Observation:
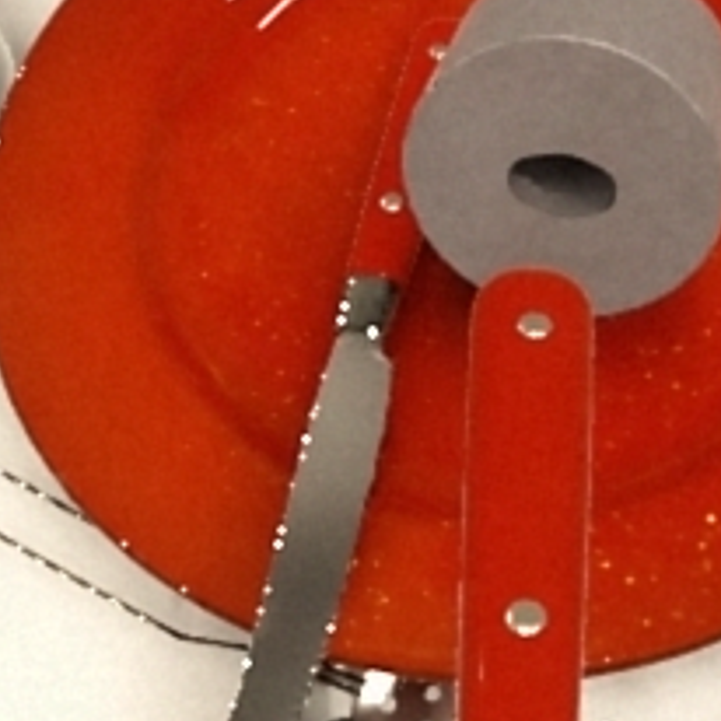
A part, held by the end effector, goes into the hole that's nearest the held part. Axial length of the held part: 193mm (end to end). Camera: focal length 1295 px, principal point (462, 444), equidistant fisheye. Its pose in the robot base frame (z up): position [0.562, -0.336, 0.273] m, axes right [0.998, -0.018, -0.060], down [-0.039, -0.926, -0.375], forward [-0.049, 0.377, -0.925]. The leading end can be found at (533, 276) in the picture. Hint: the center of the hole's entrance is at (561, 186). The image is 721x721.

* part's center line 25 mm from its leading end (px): (529, 391)
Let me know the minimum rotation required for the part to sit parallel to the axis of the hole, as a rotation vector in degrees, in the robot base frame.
[-6, -3, -9]
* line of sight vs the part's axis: 42°
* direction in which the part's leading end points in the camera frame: [0.06, -0.76, 0.65]
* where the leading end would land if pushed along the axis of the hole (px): (567, 166)
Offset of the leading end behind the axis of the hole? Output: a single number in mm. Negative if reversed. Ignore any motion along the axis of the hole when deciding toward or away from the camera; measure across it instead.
-4.5
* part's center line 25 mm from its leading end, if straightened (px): (502, 375)
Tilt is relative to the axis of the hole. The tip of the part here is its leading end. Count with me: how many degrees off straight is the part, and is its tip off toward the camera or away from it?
4 degrees, toward the camera.
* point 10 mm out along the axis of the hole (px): (552, 215)
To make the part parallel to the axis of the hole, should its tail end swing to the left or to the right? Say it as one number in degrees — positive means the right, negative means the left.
-10
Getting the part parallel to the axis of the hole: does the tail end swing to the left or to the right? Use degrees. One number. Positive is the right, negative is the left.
-10
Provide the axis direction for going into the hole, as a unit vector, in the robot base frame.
[0.21, 0.88, -0.42]
